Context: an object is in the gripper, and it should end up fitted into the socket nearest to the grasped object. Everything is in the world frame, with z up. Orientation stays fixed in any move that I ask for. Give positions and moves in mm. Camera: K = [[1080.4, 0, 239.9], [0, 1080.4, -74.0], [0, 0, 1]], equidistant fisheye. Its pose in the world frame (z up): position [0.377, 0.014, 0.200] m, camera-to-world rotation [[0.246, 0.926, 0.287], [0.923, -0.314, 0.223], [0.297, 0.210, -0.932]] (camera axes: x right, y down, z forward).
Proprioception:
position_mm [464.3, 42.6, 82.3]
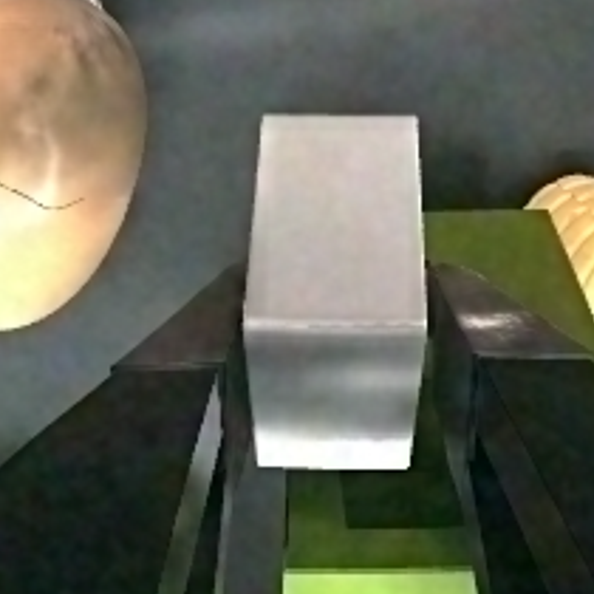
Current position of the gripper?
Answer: [464.3, 42.6, 82.3]
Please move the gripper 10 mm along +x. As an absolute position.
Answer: [474.3, 42.6, 82.3]
